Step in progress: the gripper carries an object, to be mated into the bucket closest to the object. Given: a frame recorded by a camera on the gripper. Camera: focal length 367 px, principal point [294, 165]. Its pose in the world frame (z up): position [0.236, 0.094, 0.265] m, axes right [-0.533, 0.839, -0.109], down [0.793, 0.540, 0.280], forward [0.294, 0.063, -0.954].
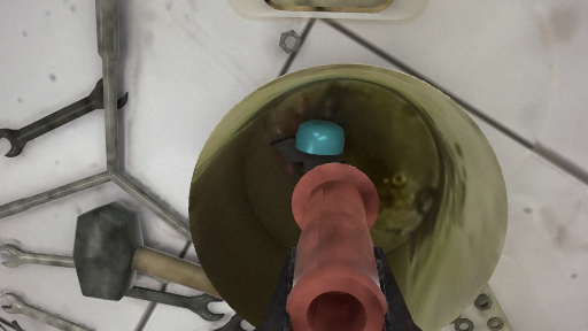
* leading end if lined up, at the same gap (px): [340, 229]
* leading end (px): [334, 203]
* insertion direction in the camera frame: [0.11, -0.28, 0.95]
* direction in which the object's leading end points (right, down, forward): [0.10, -0.27, 0.96]
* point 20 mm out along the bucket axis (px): [340, 245]
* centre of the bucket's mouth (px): [340, 226]

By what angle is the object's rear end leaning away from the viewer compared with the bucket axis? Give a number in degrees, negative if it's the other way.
-0.6

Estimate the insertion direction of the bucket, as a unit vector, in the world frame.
[0.00, 0.00, -1.00]

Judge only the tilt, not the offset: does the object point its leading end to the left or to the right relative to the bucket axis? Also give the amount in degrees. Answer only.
0.5° left

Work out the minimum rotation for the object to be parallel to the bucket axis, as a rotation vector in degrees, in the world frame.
[0, 1, 0]

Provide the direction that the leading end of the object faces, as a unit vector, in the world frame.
[0.01, 0.00, -1.00]

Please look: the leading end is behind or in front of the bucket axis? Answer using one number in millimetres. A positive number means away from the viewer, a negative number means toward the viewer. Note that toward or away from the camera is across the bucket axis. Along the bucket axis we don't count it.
-14.5

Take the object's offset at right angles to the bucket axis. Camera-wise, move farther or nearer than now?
Farther
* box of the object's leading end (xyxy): [292, 162, 377, 241]

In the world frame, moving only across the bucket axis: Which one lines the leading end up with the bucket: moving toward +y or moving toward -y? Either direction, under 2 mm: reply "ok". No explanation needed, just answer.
+y
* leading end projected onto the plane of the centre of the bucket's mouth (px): [334, 200]
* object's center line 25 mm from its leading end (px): [335, 224]
